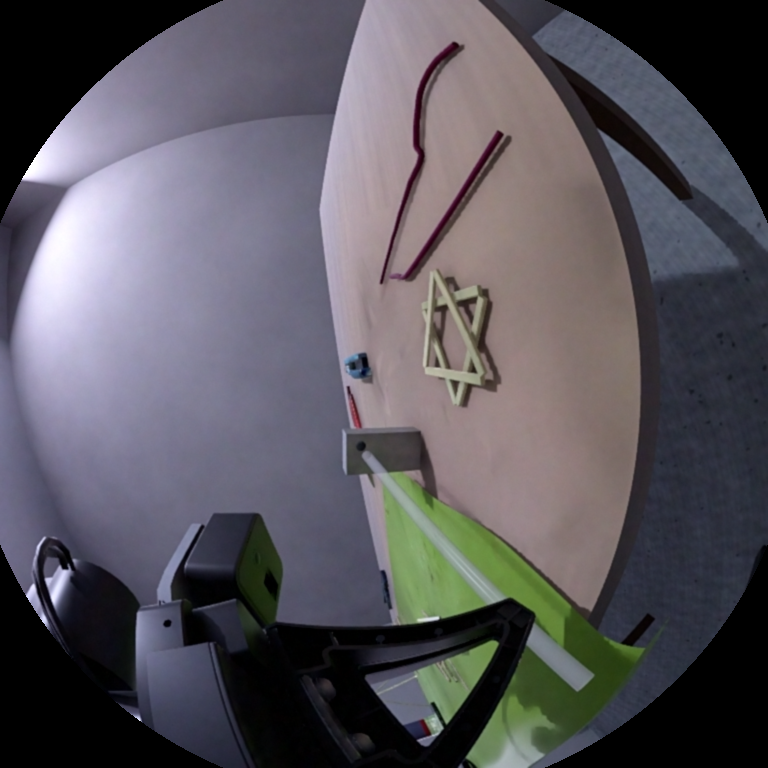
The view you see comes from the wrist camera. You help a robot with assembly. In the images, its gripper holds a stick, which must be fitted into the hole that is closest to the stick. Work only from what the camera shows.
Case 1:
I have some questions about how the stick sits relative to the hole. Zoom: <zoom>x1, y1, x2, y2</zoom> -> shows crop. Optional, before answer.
<zoom>310, 410, 410, 510</zoom>
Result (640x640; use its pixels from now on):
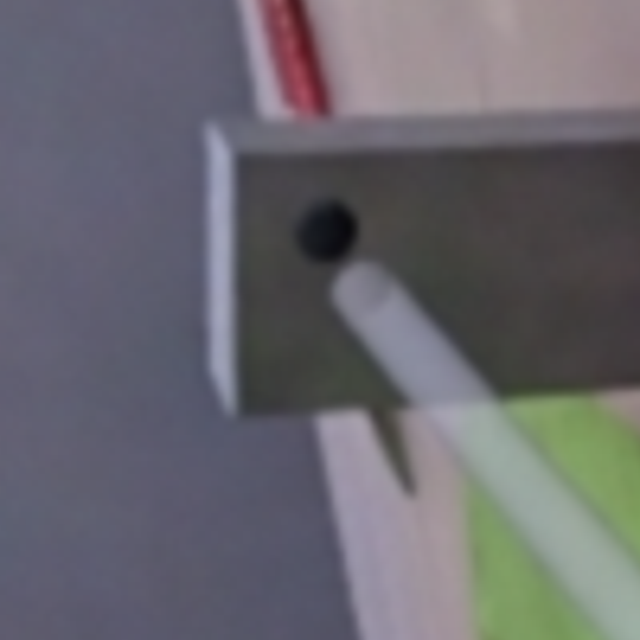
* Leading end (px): (363, 289)
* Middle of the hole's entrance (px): (327, 232)
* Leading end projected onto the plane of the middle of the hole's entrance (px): (350, 271)
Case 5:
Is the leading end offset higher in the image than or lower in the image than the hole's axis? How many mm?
5 mm lower
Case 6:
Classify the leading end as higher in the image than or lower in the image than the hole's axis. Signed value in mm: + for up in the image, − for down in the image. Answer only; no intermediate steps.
-5
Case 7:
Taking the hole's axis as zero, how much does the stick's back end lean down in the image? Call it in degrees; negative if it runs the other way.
9
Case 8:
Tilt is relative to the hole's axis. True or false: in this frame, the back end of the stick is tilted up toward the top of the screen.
False
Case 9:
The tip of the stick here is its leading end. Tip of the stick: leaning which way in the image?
Left
